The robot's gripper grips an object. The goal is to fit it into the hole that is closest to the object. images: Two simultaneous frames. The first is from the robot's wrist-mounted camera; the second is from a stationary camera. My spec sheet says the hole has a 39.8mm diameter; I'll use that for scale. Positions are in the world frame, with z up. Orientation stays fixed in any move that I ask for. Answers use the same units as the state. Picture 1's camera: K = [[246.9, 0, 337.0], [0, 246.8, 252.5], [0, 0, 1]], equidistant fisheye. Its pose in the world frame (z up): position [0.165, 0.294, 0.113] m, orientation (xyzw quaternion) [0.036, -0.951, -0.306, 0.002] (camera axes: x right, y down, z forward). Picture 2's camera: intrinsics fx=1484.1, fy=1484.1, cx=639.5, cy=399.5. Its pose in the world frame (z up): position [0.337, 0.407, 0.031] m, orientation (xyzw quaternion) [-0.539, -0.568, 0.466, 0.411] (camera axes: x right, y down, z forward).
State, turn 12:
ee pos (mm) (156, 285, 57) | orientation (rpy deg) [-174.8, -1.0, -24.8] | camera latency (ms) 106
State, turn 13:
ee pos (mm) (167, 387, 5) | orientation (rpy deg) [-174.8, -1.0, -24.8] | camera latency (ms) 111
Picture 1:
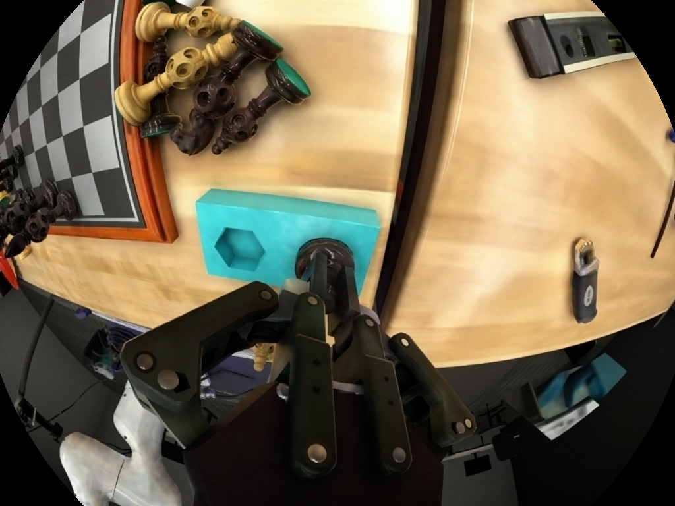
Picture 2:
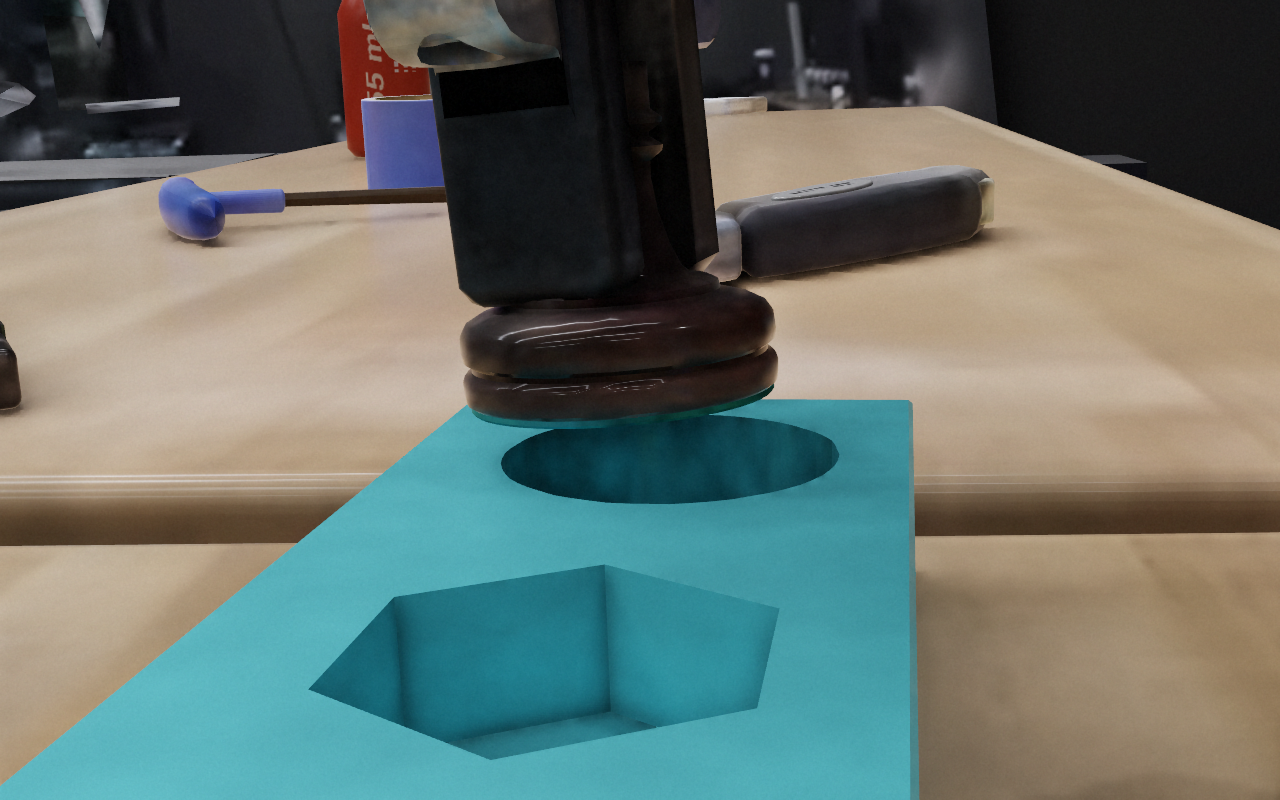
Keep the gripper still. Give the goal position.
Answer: (167, 387, 5)
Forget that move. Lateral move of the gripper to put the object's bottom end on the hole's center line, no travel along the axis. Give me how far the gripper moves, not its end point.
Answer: (0, 5, 0)
